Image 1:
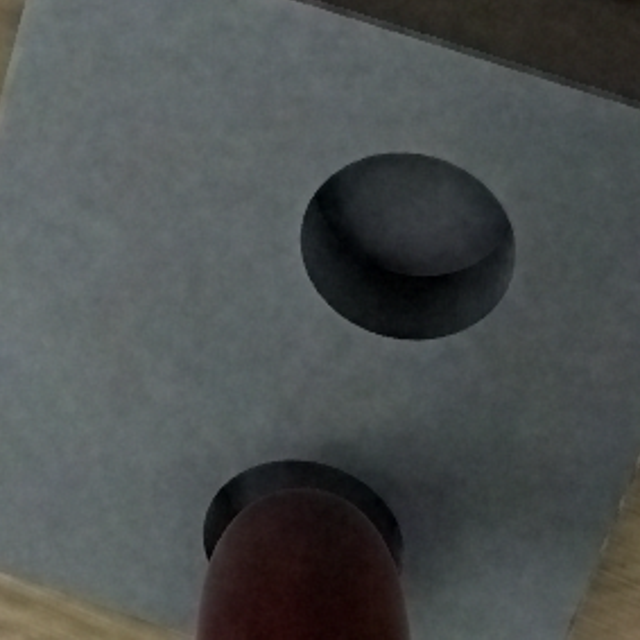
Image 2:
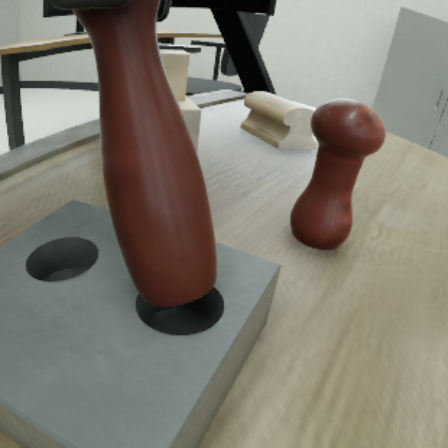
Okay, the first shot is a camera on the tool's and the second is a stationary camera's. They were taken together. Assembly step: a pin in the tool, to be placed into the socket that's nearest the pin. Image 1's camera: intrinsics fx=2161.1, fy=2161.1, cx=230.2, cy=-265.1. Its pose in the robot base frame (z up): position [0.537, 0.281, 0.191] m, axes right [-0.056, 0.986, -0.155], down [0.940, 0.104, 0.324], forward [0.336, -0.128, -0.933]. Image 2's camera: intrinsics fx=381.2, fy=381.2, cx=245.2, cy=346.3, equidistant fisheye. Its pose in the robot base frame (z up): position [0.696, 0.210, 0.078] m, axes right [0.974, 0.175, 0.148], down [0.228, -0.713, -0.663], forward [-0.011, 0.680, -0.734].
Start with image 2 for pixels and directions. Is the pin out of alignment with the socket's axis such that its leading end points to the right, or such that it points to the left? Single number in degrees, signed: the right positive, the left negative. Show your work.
Leading end at (178, 286)
50 mm back along its center line: (125, 42)
If it were straight, that would be at (199, 32)
The difference has a component of 78.5 px to the left
At about 6.28 px/mm, that's 78.5 / 6.28 = 12.5 mm
Its rear end leans asin(12.5 / 50) = 14° that way, so its leading end points to the right
Final answer: 14
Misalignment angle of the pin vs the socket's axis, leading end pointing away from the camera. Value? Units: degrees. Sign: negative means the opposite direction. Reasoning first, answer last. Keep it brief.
If it were straight, the pin would be seen about 51° from end-on
It's seen about 63° from end-on
Its rear end leans 63 - 51 = 12° further from the camera, so its leading end points nearer to the camera
Final answer: -12
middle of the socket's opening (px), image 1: (302, 545)
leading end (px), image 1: (301, 570)
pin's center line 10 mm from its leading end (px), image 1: (302, 619)
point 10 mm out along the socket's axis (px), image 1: (289, 618)
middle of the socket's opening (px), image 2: (180, 302)
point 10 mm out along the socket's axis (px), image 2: (181, 265)
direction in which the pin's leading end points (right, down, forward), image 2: [0.12, 0.78, 0.62]
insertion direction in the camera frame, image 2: [-0.15, 0.66, 0.73]
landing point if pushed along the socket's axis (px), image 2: (178, 301)
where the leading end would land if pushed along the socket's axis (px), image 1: (306, 541)
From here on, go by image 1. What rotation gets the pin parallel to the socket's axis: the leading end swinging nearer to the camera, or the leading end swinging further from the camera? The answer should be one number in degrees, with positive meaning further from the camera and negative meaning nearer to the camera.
-18
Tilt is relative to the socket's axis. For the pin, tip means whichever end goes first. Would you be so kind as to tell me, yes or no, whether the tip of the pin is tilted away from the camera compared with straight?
Yes
